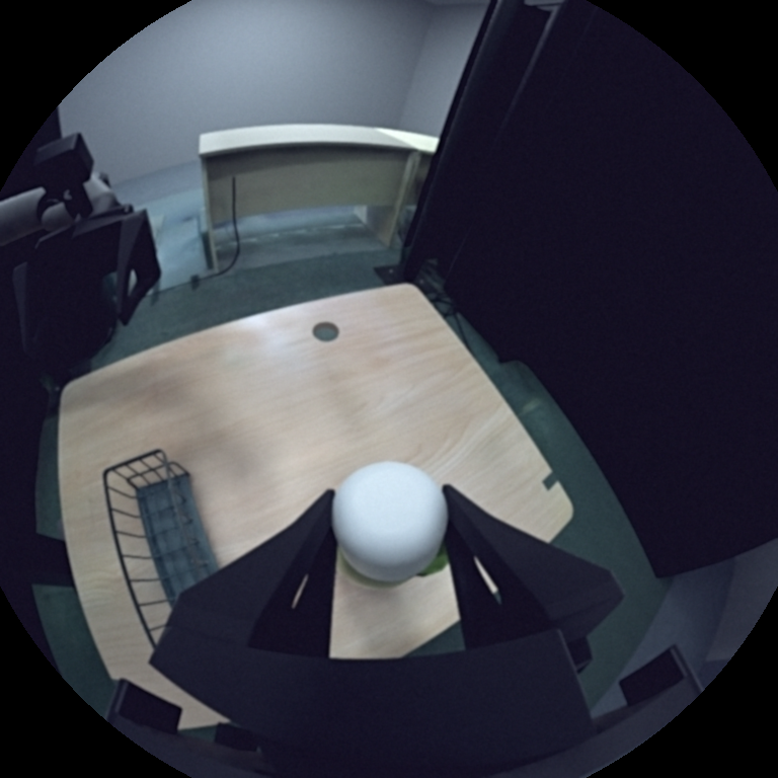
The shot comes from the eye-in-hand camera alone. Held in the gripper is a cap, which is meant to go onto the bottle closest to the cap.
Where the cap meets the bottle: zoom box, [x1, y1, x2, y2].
[240, 410, 490, 660]
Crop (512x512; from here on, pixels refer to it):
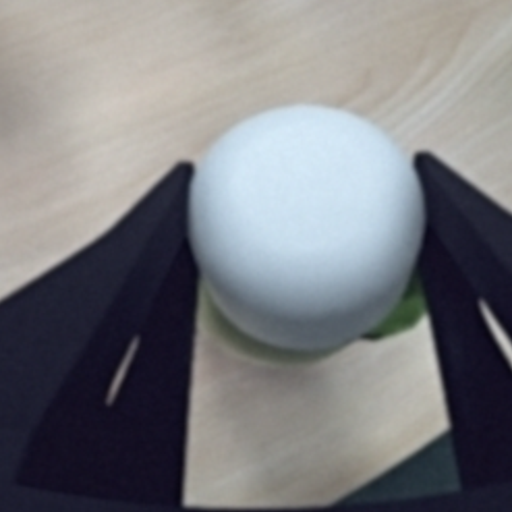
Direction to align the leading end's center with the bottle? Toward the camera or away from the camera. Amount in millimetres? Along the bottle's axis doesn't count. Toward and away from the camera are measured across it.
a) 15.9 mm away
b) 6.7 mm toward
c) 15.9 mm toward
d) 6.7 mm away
a
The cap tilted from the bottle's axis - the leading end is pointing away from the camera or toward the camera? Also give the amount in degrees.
away, 6.5°
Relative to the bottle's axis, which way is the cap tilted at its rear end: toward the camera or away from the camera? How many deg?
toward, 6.5°
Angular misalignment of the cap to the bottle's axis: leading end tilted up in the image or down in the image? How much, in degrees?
down, 21.8°
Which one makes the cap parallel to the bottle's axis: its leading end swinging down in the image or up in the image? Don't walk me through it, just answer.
up
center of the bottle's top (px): (371, 261)
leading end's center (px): (306, 252)
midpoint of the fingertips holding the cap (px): (305, 181)
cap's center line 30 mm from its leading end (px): (306, 180)
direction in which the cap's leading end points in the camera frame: [0.00, 0.79, 0.62]
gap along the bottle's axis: 8.4 mm
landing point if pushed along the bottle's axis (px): (297, 255)
